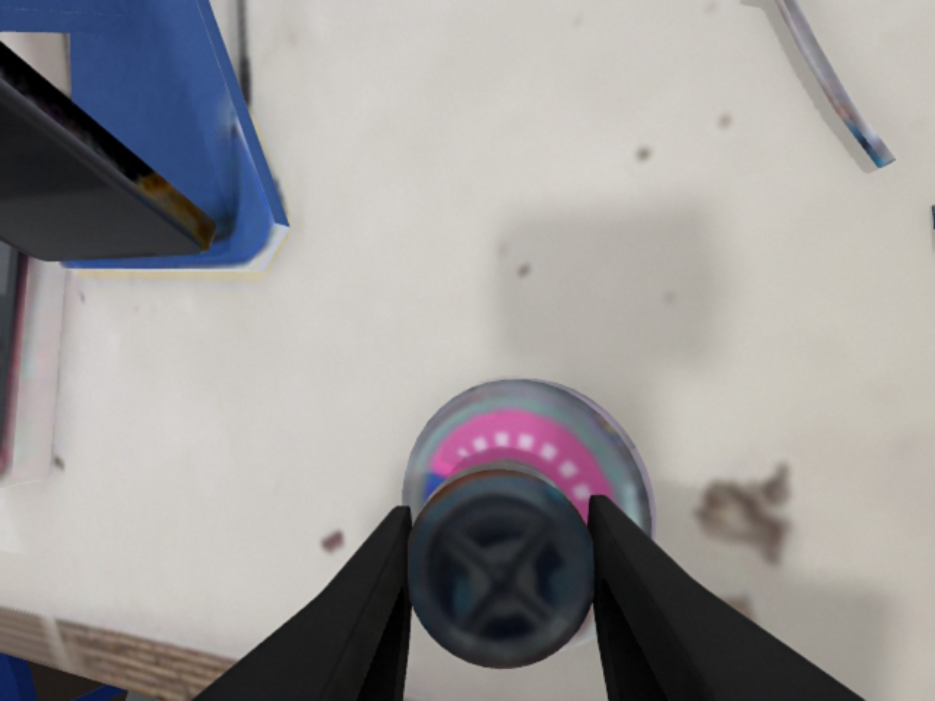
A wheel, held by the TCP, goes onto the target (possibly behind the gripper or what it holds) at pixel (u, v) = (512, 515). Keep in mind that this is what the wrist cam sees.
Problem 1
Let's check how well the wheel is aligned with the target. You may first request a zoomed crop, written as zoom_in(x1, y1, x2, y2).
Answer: zoom_in(280, 151, 830, 701)
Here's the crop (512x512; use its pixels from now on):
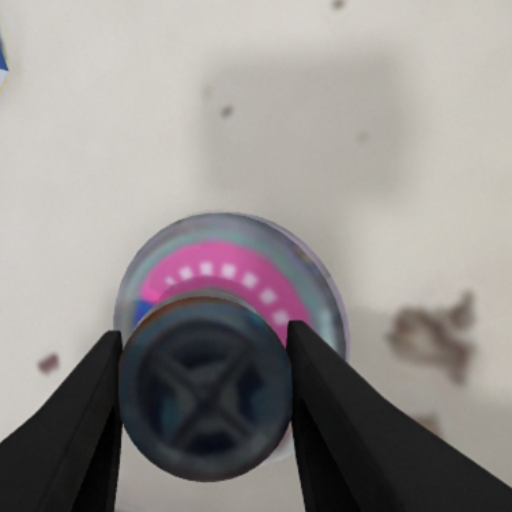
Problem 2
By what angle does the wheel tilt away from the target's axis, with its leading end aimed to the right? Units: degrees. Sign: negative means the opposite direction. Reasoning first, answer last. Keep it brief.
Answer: Leading end at (204, 374)
10 mm back along its center line: (204, 390)
If it were straight, that would be at (184, 390)
The difference has a component of 18.8 px to the right
At about 4.71 px/mm, that's 18.8 / 4.71 = 4.0 mm
Its tail end leans asin(4.0 / 10) = 24° that way, so its leading end points to the left
Answer: -24
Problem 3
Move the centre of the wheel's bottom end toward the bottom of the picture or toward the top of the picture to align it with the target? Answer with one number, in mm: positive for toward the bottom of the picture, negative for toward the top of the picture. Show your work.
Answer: Leading end at (204, 374), target at (216, 339)
Gap along the axis ≈ 8.1 mm
Pushed straight on, it lands at (217, 364)
Its miss has a component of 24.6 px toward the bottom of the picture
Scale that way ≈ 4.38 px/mm
Offset = 24.6 / 4.38 = 5.6 mm
Answer: -5.6
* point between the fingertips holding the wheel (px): (203, 349)
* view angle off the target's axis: 26°
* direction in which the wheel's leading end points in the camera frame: [0.04, 0.04, 1.00]
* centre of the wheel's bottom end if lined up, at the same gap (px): (202, 348)
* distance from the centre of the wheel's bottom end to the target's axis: 5.6 mm
